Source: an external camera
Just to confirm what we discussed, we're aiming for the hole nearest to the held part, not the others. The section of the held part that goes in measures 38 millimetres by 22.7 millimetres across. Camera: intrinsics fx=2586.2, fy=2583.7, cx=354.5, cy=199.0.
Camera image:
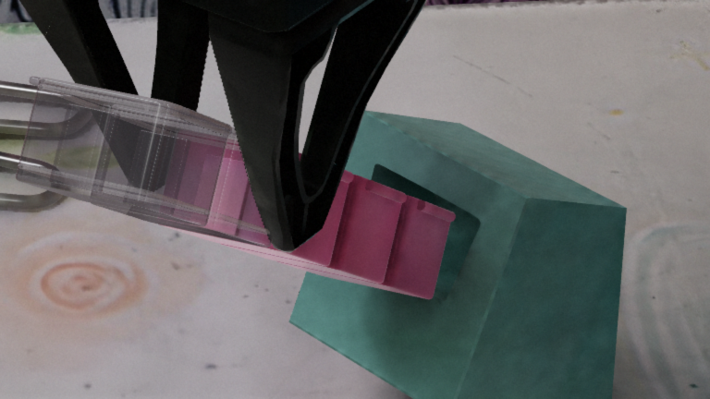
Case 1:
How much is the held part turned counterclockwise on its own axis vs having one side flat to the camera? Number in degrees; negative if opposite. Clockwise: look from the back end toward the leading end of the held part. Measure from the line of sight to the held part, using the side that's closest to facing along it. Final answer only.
7
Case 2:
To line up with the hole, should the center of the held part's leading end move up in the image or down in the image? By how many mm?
3.5 mm up
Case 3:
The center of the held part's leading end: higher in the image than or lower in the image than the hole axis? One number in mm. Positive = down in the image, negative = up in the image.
3.5
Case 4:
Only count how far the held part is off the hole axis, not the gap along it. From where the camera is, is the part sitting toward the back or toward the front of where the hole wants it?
front
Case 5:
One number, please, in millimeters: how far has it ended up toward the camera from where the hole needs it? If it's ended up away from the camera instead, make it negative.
+1.9 mm
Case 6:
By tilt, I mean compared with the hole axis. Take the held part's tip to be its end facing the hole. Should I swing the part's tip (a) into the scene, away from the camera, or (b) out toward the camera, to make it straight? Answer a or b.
b
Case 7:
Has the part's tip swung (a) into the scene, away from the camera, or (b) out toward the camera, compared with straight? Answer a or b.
a
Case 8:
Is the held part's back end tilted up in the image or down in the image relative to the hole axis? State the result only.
Up
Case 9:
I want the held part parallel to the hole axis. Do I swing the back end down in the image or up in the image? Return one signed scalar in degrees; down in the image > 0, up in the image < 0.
7
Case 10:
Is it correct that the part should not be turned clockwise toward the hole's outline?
No
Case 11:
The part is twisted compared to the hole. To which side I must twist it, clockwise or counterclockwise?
Clockwise
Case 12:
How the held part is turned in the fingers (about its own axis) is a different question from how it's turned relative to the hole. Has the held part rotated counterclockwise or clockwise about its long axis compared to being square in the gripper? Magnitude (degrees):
9 degrees counterclockwise
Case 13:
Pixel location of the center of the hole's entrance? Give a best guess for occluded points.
(413, 232)
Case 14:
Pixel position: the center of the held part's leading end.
(387, 244)
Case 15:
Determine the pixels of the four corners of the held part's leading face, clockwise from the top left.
(342, 189), (455, 212), (434, 301), (321, 276)
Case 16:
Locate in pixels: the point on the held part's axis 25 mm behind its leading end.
(344, 229)
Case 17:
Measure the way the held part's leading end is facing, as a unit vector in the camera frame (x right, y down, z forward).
[0.43, 0.16, 0.89]
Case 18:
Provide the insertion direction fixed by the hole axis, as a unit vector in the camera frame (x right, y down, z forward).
[0.66, 0.06, 0.75]
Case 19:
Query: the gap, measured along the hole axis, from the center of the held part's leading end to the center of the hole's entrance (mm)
11.6
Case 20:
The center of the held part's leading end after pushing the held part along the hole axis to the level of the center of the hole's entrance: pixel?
(417, 247)
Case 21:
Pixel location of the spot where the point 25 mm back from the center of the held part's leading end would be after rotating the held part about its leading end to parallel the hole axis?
(321, 239)
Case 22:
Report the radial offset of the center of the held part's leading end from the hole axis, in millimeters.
4.0
